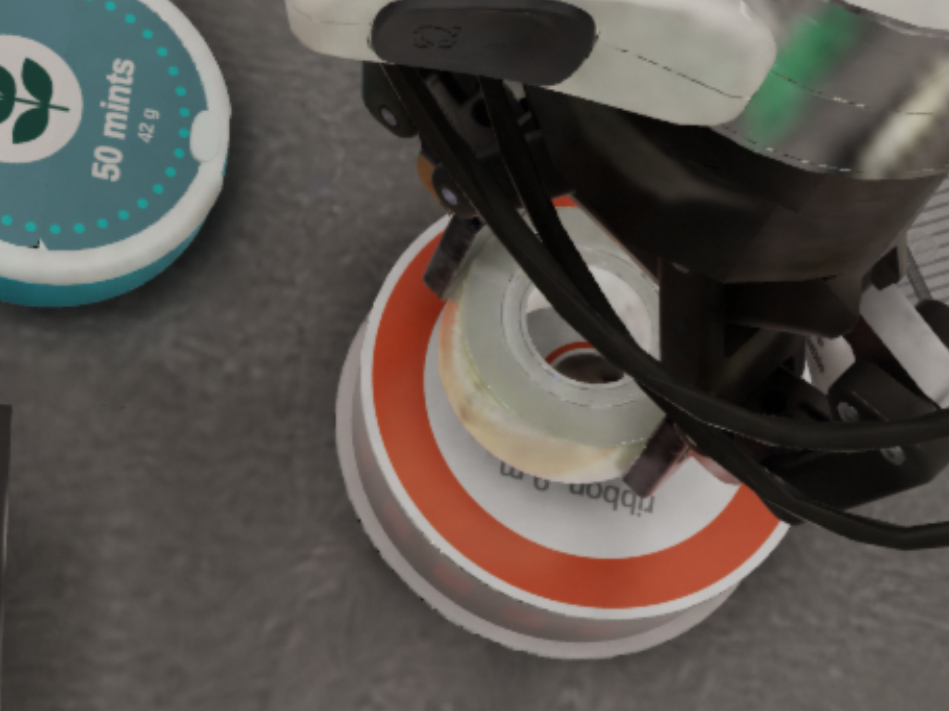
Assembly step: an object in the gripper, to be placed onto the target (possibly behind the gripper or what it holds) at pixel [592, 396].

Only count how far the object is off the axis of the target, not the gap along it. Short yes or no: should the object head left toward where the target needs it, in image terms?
No
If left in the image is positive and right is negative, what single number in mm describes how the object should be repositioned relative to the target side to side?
-8 mm
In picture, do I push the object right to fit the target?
Yes
